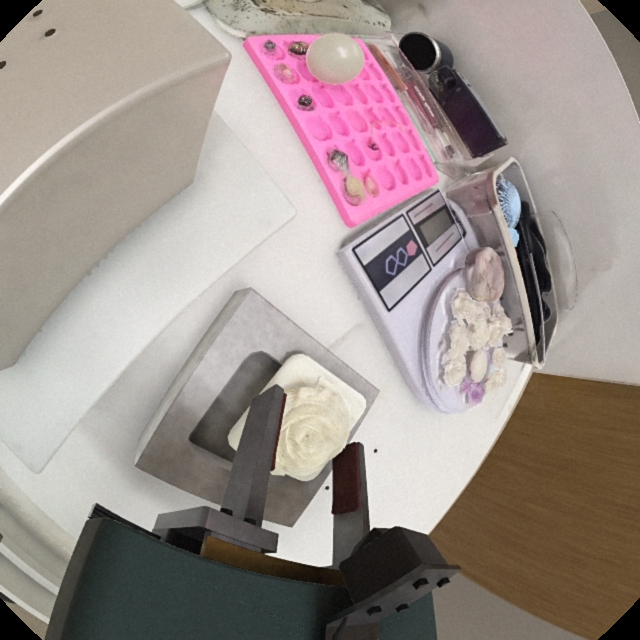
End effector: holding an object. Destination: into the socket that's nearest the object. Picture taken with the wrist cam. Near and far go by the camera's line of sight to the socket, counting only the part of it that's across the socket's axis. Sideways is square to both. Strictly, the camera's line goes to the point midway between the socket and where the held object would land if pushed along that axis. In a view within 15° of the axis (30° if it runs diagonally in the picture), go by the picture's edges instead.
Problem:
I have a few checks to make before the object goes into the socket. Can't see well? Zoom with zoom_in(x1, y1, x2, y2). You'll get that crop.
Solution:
zoom_in(130, 250, 450, 570)
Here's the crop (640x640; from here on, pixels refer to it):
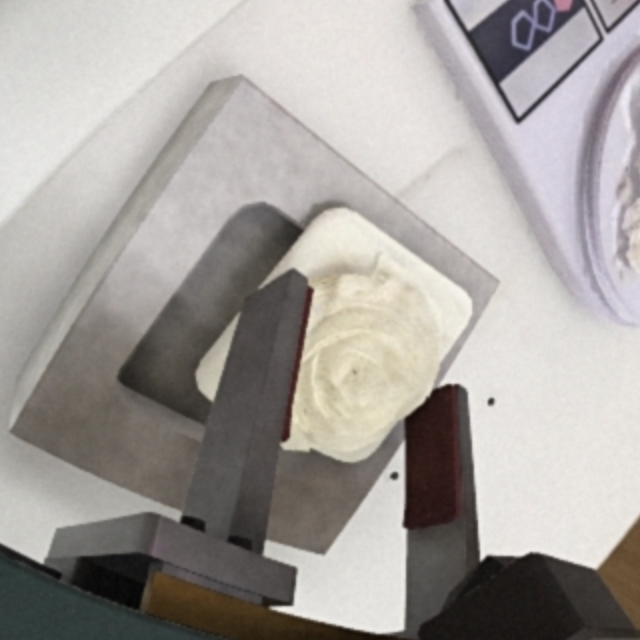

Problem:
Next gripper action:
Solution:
Tilt the object's rear end 5° up in the image, pivoting on its leading end. Move the object 14.4 mm down in the image and 12.9 mm closer to the camera. Then push it straight in.

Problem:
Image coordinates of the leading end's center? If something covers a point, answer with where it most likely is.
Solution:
(341, 342)

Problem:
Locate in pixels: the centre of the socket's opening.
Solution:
(271, 349)

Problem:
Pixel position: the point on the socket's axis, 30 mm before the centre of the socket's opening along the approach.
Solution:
(316, 394)

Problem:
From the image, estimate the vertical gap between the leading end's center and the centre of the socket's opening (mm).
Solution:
3.7

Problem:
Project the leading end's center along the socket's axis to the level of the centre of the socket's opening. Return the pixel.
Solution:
(336, 337)
